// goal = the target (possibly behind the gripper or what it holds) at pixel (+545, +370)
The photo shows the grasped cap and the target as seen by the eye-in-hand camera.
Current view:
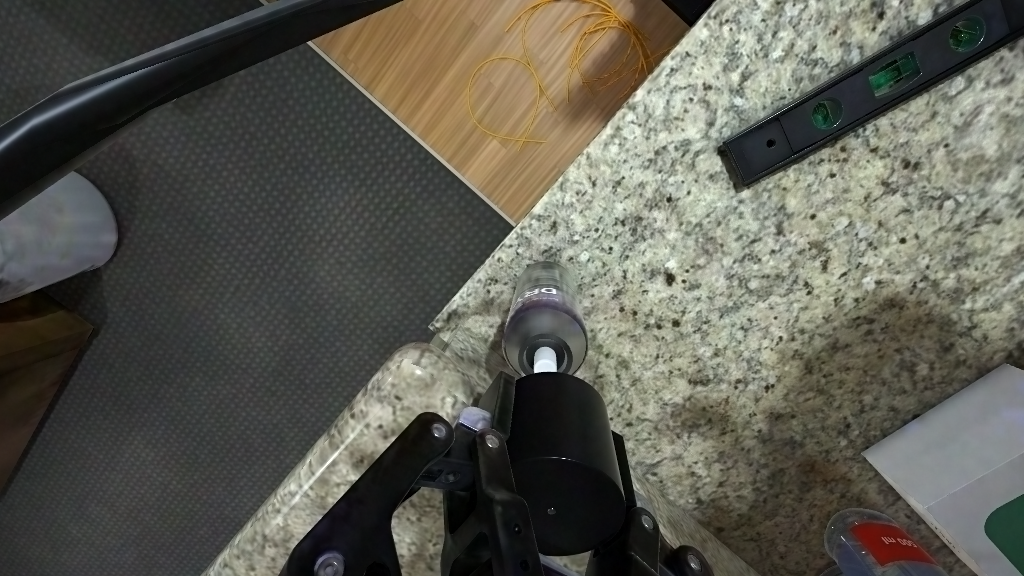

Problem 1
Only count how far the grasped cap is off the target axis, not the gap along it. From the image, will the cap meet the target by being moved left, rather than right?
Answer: Yes

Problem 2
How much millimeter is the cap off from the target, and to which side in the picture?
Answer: 2.3 mm to the right

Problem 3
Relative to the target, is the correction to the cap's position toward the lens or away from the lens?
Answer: Toward the lens

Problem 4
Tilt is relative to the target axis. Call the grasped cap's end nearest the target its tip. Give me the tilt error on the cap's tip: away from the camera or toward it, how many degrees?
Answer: Toward the camera, 9.2°

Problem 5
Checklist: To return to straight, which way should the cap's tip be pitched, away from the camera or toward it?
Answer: The tip should be pitched 9.2° away from the camera.
